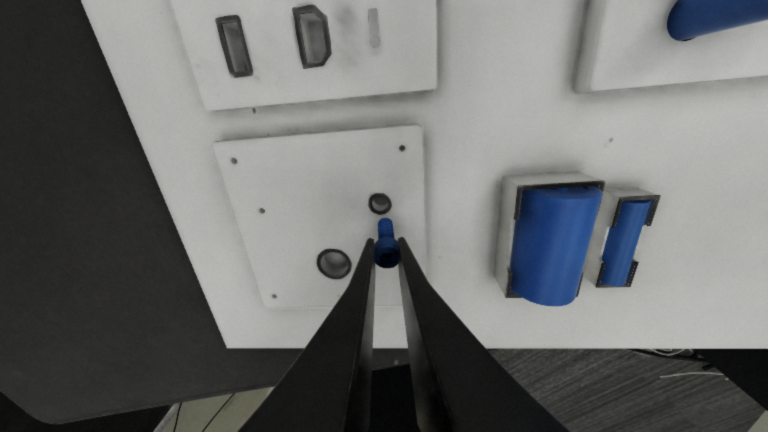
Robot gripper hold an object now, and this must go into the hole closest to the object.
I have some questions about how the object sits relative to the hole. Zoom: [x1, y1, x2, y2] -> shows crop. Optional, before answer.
[330, 150, 430, 250]
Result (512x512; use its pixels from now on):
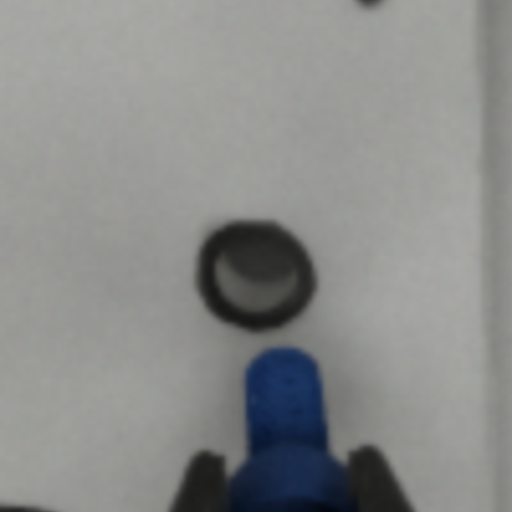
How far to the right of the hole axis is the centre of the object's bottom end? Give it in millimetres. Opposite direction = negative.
+5.1
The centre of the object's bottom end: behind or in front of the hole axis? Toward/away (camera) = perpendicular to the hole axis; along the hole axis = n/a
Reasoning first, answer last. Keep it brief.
Leading end at (282, 376), hole at (254, 276)
Gap along the axis ≈ 4.7 mm
Pushed straight in, it lands at (285, 358)
Its miss has a component of 74.2 px away from the viewer
Scale that way ≈ 8.52 px/mm
Offset = 74.2 / 8.52 = 8.7 mm
So: behind
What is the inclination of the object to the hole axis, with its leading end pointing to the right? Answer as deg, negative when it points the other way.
-7
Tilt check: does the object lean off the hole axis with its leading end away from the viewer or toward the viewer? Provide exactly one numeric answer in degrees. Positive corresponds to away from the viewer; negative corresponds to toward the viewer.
-8
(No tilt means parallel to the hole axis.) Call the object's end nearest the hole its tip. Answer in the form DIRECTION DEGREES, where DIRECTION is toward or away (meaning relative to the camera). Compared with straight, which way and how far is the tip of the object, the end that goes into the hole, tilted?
toward 8
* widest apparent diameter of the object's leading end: 76 px
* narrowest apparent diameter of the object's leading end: 64 px
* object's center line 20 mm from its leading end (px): (286, 491)
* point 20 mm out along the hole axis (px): (236, 348)
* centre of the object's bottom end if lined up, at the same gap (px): (250, 291)
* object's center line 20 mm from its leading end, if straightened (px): (267, 463)
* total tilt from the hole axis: 10 degrees
